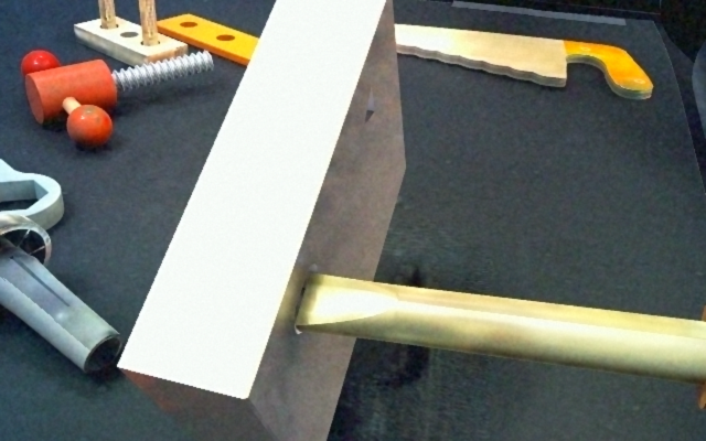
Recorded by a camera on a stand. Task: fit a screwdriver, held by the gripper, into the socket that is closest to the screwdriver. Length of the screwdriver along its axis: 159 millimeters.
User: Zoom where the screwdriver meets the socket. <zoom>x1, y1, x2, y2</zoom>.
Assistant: <zoom>220, 130, 520, 430</zoom>
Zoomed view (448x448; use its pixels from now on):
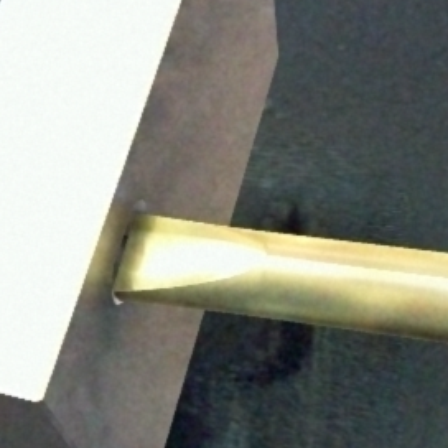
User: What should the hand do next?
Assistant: Swing the screwdriver's back end 5° down in the image and 5° away from the camera, pivoting on its leading end. Move the screwdriver 6.1 mm away from the camera. Then slide it straight in.
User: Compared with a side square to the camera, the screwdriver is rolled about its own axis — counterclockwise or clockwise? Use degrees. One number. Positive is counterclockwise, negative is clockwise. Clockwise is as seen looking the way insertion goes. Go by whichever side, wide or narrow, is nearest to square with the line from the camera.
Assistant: -24
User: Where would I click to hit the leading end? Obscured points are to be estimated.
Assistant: (125, 256)
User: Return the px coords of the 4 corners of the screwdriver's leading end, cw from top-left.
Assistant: (133, 211), (139, 222), (116, 302), (110, 291)
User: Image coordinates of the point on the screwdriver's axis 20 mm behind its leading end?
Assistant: (266, 274)
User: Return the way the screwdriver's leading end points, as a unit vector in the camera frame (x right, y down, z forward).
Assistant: [-0.95, -0.09, 0.29]
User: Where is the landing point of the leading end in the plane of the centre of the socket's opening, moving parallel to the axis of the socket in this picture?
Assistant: (118, 254)
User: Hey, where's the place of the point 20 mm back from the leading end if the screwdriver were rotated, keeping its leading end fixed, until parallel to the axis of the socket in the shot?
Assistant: (266, 287)
